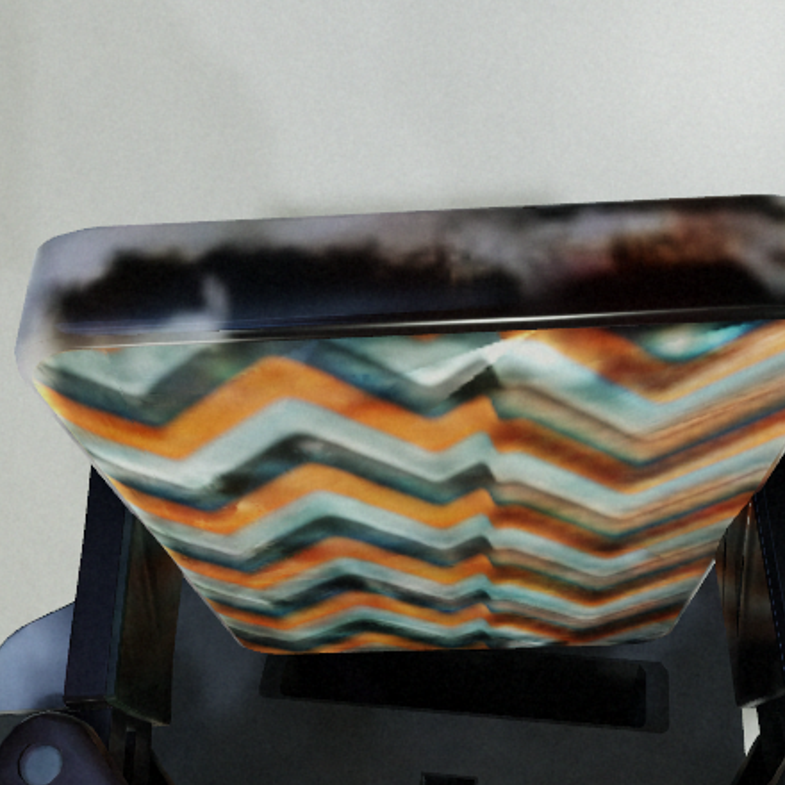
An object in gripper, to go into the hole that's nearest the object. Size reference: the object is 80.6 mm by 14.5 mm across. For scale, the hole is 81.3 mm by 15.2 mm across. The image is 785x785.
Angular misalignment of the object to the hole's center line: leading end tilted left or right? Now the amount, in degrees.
left, 1°
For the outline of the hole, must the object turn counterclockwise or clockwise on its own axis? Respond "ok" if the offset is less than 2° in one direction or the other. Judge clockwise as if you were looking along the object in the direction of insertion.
clockwise
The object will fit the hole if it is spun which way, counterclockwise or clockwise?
clockwise
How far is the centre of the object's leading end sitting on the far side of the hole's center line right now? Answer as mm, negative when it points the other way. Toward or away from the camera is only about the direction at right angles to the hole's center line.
-2.4
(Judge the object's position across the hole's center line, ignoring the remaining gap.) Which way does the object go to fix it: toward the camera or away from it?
Away from the camera, 2.4 mm.
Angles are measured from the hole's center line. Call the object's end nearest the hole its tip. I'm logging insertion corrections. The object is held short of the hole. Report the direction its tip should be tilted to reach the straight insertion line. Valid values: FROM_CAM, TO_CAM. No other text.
TO_CAM
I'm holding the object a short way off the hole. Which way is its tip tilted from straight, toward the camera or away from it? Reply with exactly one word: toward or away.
away
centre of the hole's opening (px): [460, 679]
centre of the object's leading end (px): [452, 615]
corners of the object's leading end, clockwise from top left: [263, 585], [643, 574], [651, 646], [259, 656]
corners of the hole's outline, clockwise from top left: [292, 636], [645, 664], [646, 728], [277, 695]
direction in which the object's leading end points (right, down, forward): [0.06, 0.42, 0.90]
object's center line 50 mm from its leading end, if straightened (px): [434, 448]
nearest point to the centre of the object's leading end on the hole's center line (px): [452, 604]
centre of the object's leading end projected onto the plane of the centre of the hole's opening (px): [460, 689]
